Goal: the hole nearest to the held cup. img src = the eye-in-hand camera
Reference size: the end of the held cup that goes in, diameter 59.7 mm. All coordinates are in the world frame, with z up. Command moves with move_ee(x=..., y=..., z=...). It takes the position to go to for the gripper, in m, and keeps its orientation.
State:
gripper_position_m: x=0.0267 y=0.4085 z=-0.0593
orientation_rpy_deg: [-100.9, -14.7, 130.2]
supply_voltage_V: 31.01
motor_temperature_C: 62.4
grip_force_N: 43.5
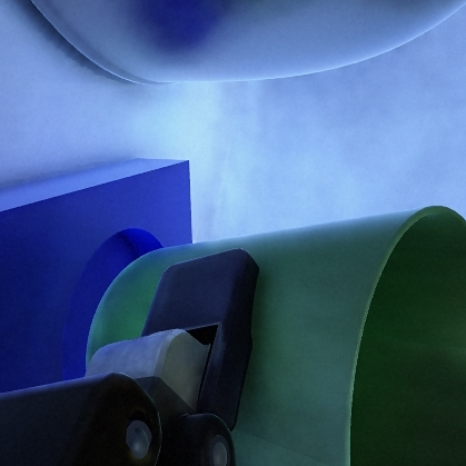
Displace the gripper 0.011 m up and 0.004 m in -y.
move_ee(x=0.0267, y=0.4045, z=-0.0483)
